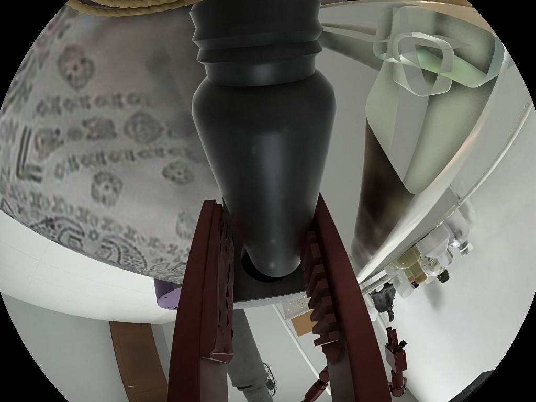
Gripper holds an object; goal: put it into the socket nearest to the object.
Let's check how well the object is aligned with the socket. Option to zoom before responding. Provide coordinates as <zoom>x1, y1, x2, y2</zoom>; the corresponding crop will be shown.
<zoom>170, 80, 450, 360</zoom>
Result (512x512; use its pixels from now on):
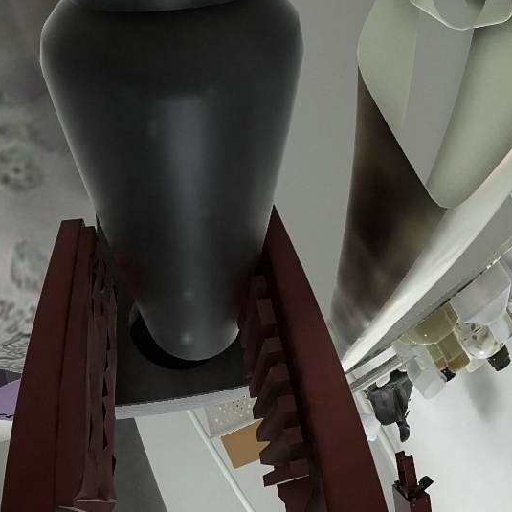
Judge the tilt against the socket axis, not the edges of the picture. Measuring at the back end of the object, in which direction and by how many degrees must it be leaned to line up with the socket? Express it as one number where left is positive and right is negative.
-9.2°
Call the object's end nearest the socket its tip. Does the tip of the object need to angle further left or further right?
Further left
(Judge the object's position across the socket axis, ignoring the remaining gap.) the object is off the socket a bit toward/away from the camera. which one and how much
away, 1.4 mm
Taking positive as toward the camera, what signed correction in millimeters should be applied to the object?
+1.4 mm
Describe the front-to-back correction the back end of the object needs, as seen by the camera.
Leaning away from the camera
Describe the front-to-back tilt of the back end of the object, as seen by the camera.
Leaning toward the camera
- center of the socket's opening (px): (177,323)
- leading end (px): (194,315)
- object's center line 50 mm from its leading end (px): (184,177)
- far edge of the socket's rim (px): (193,284)
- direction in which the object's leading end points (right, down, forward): [0.06, 0.57, 0.82]
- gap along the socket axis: 4.5 mm
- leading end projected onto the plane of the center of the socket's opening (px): (191,323)
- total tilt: 12.1°
